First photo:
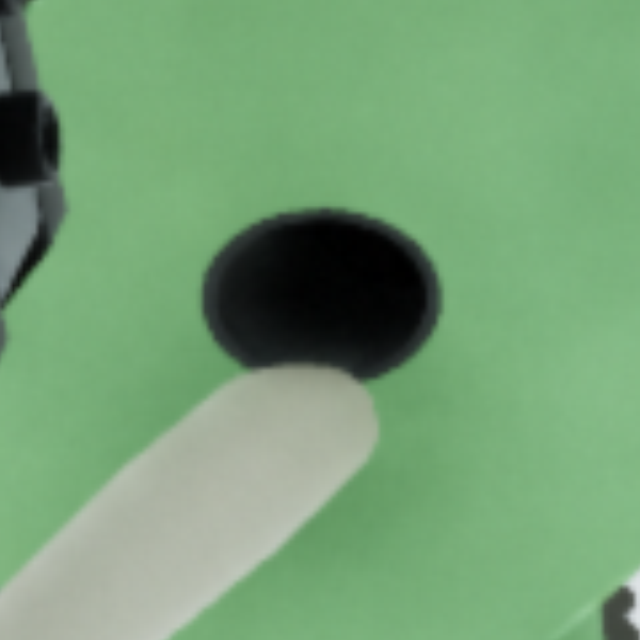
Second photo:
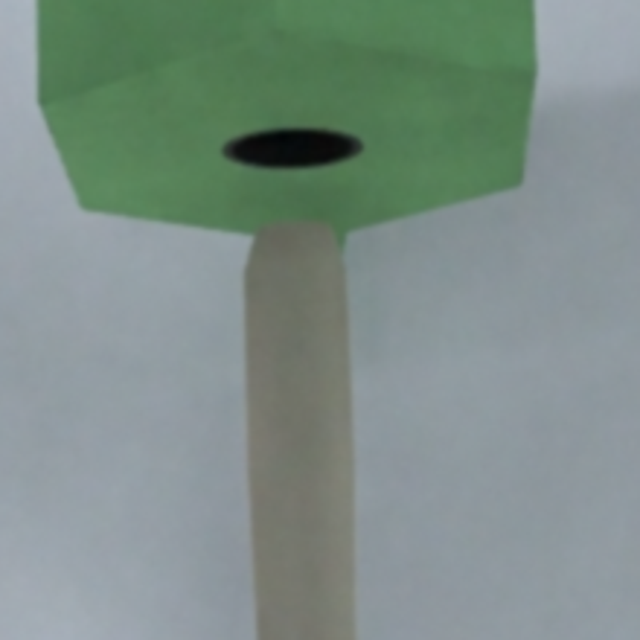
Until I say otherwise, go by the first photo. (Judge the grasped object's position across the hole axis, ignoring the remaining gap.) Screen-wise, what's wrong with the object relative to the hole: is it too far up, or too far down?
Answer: It's too far down on the screen.
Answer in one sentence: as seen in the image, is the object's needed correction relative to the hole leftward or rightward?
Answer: Its needed correction is leftward.
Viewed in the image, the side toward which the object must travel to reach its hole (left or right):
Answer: Left
